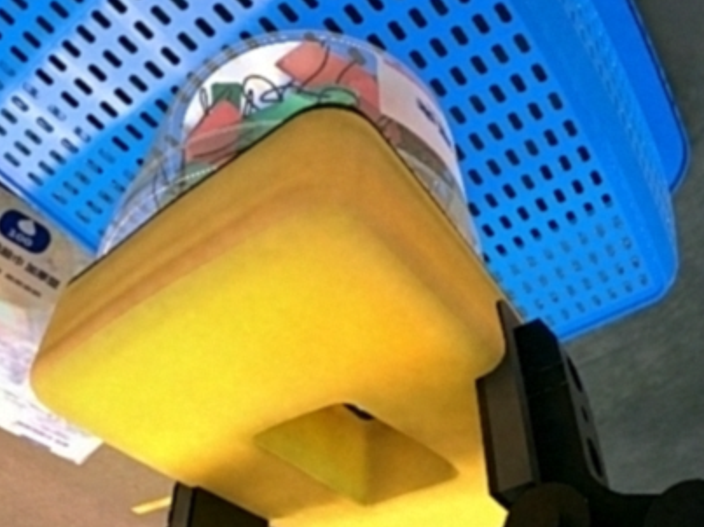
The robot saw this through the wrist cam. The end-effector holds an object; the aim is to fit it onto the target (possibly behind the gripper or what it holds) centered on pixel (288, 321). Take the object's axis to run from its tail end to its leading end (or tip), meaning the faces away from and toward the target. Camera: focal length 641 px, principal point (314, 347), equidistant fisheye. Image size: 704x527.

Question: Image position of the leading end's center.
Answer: (356, 361)
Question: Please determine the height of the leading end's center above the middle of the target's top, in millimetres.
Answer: 19.4
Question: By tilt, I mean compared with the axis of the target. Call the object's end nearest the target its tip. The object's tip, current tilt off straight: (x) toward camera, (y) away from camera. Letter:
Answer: x
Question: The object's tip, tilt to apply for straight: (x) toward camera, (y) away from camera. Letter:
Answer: y
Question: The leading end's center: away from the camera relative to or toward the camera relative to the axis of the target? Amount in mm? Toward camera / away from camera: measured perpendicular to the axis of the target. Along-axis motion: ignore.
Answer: 9.8 mm toward
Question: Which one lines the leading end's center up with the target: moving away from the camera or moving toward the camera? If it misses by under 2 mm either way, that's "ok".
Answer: Away
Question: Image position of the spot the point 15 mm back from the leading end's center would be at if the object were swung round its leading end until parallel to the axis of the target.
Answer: (356, 419)
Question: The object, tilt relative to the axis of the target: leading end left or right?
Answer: Left
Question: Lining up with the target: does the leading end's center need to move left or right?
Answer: Left
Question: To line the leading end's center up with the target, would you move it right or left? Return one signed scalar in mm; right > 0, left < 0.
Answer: -16.3
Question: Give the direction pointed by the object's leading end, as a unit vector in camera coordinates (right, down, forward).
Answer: [0.01, -0.78, 0.62]
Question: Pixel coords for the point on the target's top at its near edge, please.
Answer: (289, 148)
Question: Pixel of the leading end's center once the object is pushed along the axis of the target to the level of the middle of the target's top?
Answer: (357, 297)
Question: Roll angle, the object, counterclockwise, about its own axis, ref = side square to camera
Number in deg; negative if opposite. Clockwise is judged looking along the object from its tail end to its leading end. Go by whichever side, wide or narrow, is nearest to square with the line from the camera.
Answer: 33
